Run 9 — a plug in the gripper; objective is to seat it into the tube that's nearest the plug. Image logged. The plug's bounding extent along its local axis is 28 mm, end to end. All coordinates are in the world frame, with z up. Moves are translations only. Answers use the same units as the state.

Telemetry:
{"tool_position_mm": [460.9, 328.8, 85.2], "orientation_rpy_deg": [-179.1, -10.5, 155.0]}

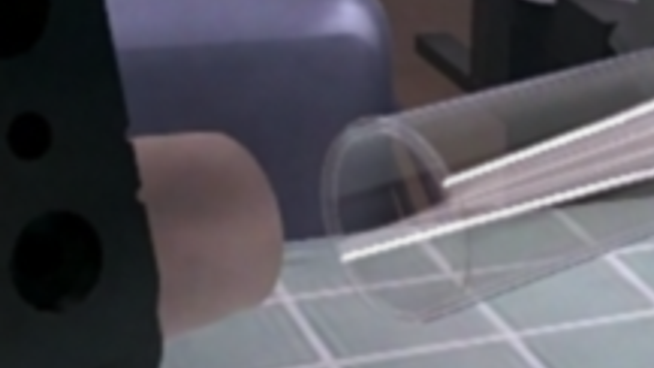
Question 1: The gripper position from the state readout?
[460.9, 328.8, 85.2]
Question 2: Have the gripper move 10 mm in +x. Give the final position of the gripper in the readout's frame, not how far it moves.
[470.9, 328.8, 85.2]
